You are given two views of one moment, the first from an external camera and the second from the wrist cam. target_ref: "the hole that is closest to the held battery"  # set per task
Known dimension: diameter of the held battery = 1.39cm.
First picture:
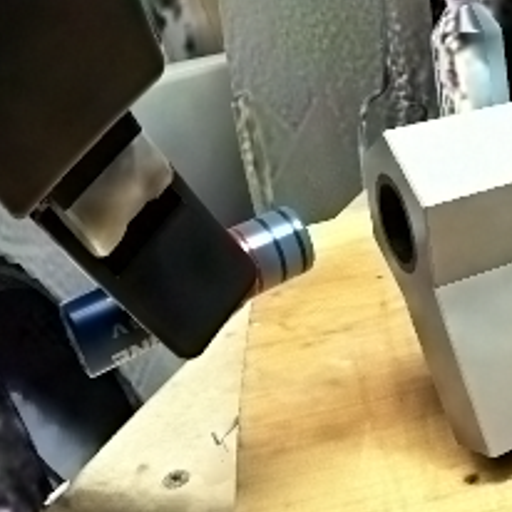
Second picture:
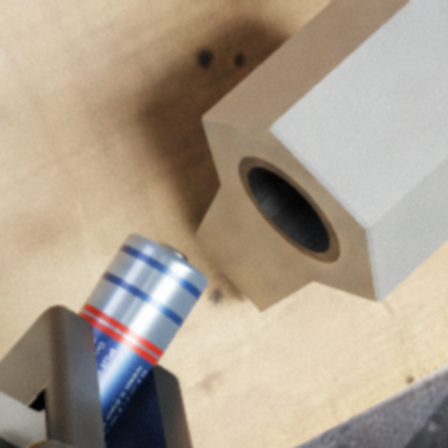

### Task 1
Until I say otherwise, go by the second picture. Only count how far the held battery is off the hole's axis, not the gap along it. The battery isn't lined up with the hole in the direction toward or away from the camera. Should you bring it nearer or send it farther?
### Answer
Farther
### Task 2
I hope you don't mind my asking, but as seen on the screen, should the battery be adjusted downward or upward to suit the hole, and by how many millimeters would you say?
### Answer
Downward, 7 mm
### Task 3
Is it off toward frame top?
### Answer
Yes
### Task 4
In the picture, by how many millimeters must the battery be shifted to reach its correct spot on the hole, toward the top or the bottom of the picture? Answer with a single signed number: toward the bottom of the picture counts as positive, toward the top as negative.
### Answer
+7 mm
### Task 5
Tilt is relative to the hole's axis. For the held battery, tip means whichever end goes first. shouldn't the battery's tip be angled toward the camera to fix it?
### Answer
no
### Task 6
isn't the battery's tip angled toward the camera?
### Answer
yes
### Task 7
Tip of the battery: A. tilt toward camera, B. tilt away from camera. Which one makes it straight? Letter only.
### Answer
B
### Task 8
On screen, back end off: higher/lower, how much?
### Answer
Lower, 15°
